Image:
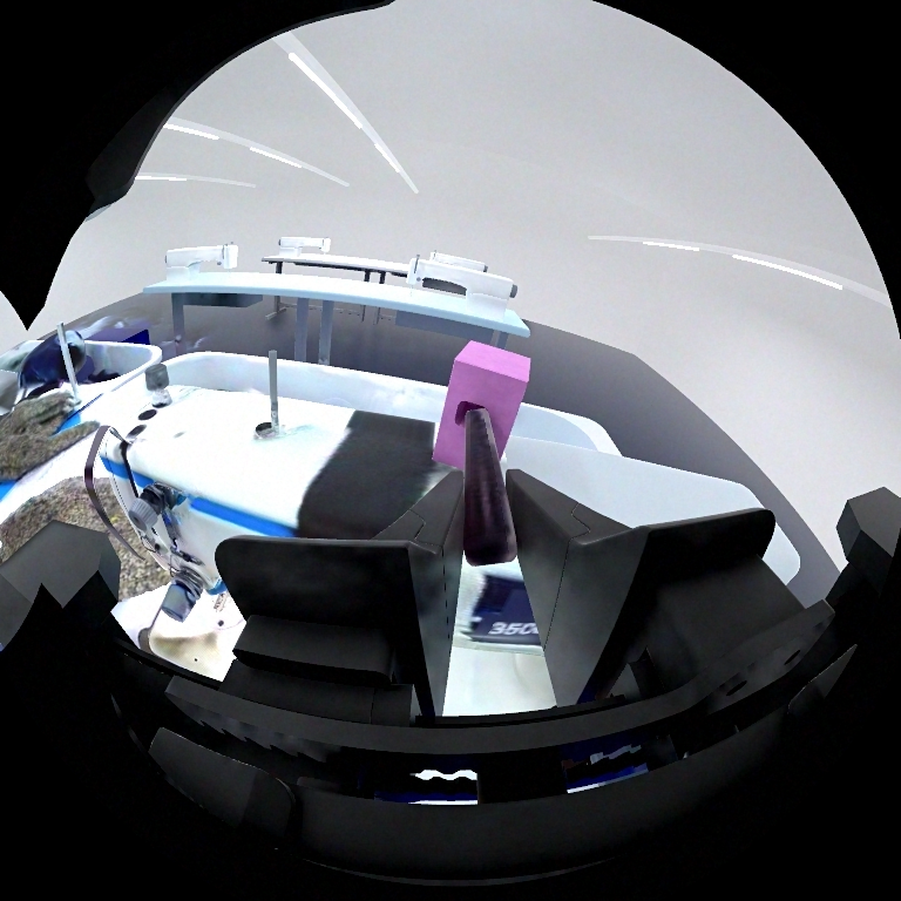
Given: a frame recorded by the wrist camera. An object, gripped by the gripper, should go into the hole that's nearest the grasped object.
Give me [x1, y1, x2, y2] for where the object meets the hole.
[420, 380, 540, 500]
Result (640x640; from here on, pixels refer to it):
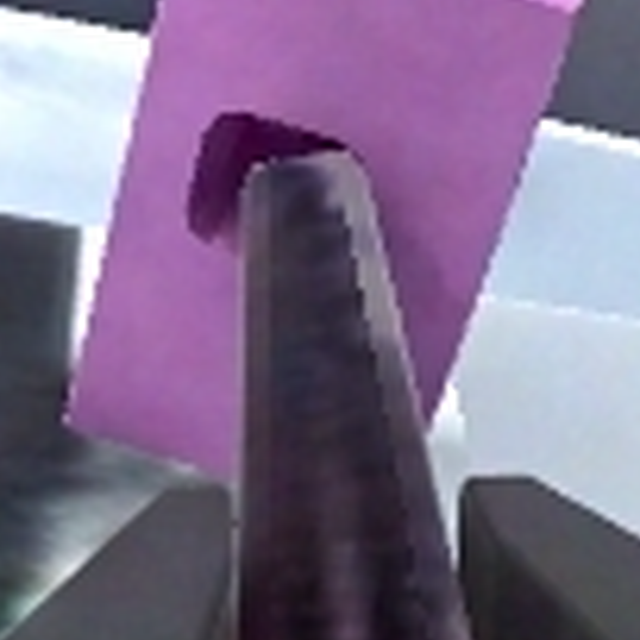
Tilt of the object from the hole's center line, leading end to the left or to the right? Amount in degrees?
Left, 11°
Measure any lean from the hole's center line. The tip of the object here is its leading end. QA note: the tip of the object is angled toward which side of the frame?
Left
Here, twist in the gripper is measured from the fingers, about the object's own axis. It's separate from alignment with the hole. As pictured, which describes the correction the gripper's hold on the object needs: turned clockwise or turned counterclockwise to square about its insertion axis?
It needs to be turned clockwise.
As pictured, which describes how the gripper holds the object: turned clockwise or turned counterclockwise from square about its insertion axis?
It's held turned counterclockwise from square.
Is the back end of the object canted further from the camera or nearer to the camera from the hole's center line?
Nearer
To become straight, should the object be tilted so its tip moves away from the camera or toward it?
It should be tilted so its tip moves toward the camera.
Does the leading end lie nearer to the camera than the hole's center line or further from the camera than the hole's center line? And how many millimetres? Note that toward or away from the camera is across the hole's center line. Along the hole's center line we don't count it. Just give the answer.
Nearer, 2.2 mm
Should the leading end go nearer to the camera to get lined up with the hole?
No
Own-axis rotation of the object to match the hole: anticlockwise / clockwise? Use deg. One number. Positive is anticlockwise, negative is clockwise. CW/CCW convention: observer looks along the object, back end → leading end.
-23
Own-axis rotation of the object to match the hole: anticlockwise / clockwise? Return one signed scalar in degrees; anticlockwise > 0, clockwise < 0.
-23
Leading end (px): (308, 202)
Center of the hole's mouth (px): (273, 194)
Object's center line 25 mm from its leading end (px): (322, 337)
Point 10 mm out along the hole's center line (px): (252, 242)
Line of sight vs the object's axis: 25°
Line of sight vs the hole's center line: 27°
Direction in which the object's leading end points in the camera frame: [0.03, -0.51, 0.86]
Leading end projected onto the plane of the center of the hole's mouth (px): (313, 188)
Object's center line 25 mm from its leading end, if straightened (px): (253, 336)
